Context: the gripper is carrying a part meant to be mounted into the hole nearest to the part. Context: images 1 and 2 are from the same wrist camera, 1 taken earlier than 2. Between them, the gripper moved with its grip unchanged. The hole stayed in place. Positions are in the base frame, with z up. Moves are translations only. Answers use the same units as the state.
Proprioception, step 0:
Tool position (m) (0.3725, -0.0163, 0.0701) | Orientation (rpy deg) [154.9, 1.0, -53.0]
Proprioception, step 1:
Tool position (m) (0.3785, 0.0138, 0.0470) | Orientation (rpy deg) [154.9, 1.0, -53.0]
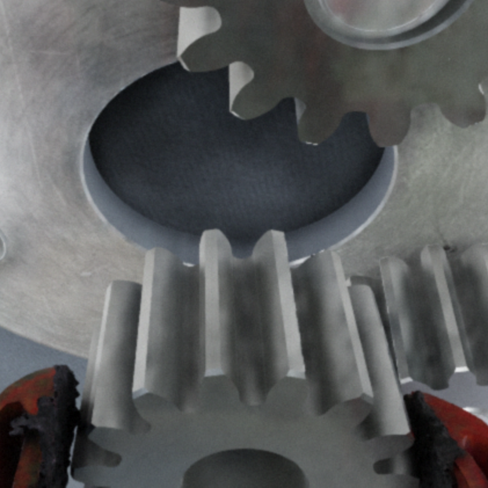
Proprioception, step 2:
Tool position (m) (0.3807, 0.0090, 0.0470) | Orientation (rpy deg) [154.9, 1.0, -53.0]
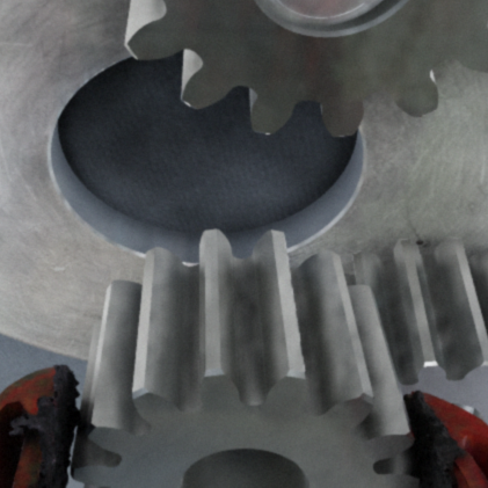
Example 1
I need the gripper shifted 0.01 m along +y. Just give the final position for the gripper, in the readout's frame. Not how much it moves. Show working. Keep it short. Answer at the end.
Now at (0.3807, 0.0090, 0.0470)
Move by (0.0000, 0.0100, 0.0000)
x: 0.3807 + 0.0000 = 0.3807
y: 0.0090 + 0.0100 = 0.0190
z: 0.0470 + 0.0000 = 0.0470
Answer: (0.3807, 0.0190, 0.0470)
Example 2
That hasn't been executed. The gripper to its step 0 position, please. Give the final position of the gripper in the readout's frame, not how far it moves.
(0.3725, -0.0163, 0.0701)
